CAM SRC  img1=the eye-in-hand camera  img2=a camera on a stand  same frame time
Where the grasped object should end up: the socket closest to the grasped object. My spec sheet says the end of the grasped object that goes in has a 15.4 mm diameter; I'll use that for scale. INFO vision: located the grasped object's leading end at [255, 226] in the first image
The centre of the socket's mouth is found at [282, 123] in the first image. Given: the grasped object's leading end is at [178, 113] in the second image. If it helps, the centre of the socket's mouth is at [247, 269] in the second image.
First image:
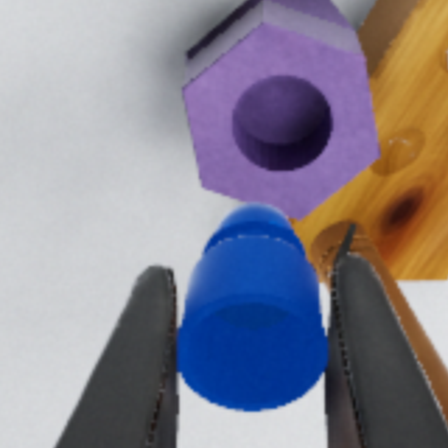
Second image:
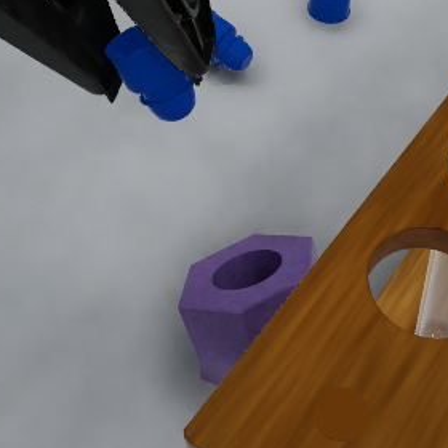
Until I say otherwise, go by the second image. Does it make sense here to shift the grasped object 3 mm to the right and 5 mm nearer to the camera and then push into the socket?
Not yet. Swing the grasped object's rear end 5.6° to the right and 10.6° further from the camera, pivoting on its leading end. Then make that move, and push it straight in.
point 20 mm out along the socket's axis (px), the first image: [285, 174]
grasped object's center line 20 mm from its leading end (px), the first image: [251, 354]
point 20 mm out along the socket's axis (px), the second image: [221, 197]
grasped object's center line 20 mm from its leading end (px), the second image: [141, 36]
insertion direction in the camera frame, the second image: [0.24, 0.88, 0.40]
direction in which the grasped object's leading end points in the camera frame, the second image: [0.27, 0.77, 0.57]
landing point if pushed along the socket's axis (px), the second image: [233, 265]
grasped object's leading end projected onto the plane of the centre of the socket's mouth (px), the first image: [257, 108]
